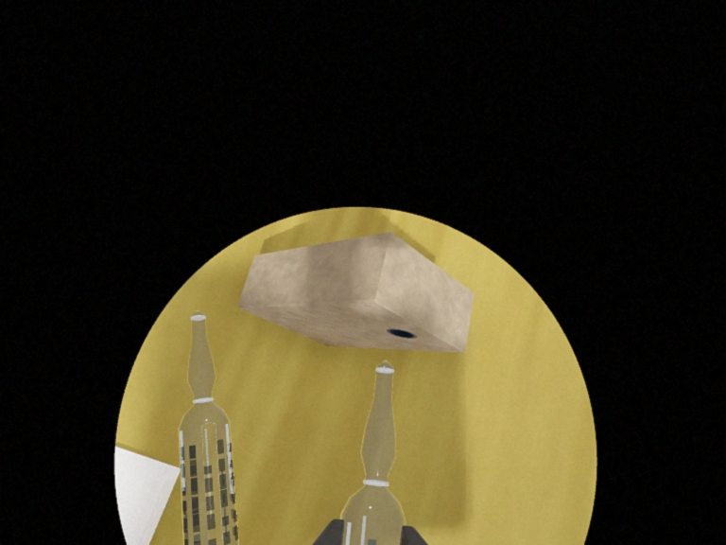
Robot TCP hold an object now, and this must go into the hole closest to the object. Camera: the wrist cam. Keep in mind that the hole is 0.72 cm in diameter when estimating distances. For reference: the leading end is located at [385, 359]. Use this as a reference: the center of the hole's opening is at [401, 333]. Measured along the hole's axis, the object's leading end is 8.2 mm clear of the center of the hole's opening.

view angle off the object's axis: 81°
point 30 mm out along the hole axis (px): [378, 442]
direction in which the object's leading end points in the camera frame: [0.09, -0.94, 0.33]
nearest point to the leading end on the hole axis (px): [395, 361]
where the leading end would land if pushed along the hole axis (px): [391, 331]
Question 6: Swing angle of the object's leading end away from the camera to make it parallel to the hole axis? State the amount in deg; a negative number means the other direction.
1
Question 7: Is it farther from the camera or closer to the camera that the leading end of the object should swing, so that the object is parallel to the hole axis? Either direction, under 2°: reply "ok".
ok
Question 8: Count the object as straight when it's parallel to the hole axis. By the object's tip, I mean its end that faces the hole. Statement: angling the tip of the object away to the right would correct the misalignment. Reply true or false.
true
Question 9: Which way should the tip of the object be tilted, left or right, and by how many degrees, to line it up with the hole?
Right, 8 degrees
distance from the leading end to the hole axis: 0.29 cm
